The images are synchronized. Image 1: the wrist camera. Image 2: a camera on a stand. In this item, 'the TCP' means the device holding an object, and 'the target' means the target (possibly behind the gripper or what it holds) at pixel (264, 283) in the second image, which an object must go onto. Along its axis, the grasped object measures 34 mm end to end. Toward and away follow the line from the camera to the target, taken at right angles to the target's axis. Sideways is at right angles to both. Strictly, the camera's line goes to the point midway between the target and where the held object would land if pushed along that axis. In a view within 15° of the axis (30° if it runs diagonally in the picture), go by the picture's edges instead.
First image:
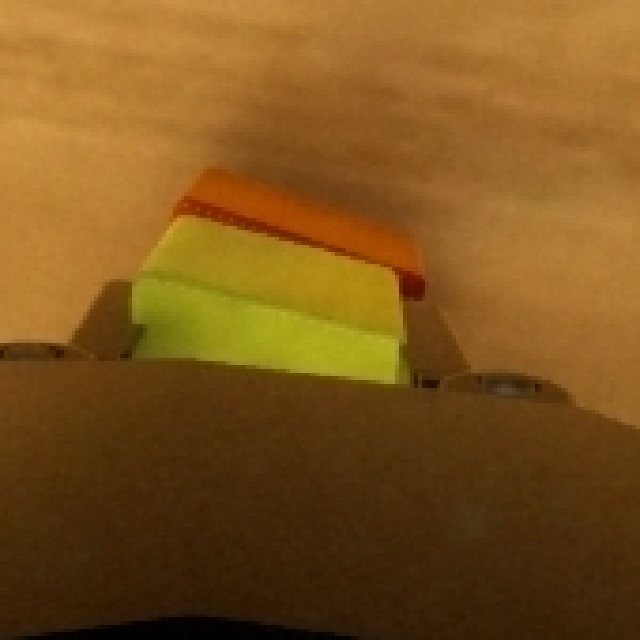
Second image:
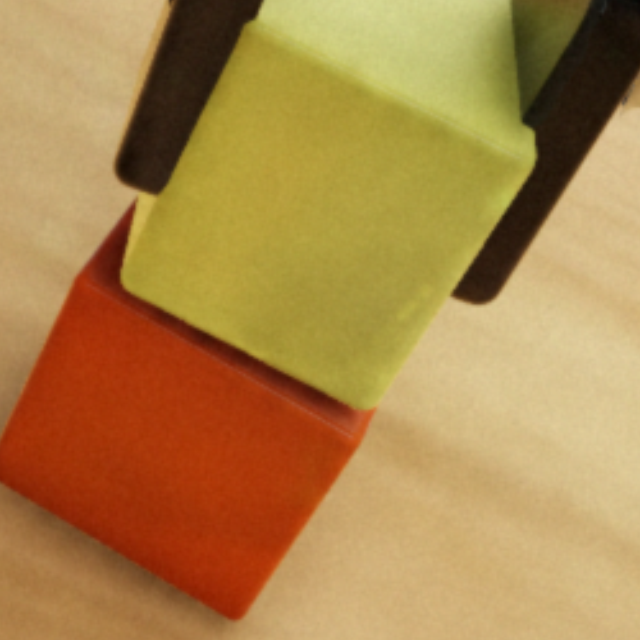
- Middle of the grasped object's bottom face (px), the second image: [256, 264]
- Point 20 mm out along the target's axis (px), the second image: [342, 144]
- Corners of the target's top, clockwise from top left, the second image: [179, 140], [434, 288], [361, 447], [72, 276]
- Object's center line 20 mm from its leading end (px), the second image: [332, 121]
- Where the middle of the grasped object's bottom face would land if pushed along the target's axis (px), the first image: [279, 349]
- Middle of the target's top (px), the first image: [267, 342]
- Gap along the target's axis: 1 mm
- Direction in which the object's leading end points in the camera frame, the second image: [-0.35, 0.72, 0.60]
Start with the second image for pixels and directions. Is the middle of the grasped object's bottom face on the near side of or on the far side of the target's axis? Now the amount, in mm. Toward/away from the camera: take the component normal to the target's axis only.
0 mm
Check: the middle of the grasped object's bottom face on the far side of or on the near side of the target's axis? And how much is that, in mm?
0 mm
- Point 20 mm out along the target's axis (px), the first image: [256, 386]
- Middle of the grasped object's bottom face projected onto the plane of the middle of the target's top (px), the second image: [251, 273]
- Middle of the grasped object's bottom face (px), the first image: [278, 351]
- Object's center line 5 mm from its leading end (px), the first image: [277, 363]
